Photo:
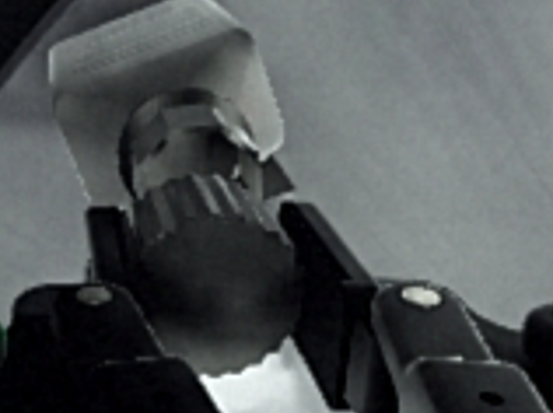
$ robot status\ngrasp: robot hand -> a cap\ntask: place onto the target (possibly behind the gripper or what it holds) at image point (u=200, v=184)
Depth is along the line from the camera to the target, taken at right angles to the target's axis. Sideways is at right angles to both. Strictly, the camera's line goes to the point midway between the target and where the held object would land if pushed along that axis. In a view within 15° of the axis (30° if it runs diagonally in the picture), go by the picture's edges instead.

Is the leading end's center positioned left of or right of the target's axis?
Left
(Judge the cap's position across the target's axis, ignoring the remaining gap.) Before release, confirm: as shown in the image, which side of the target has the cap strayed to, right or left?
Left
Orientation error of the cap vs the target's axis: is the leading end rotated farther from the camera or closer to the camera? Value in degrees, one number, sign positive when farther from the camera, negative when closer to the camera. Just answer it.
0.0
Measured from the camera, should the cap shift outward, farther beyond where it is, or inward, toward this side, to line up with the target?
Inward
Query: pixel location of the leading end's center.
(194, 253)
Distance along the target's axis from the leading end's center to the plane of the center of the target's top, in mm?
20.1 mm
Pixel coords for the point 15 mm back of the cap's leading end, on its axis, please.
(209, 289)
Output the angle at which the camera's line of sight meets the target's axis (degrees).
23.5 deg
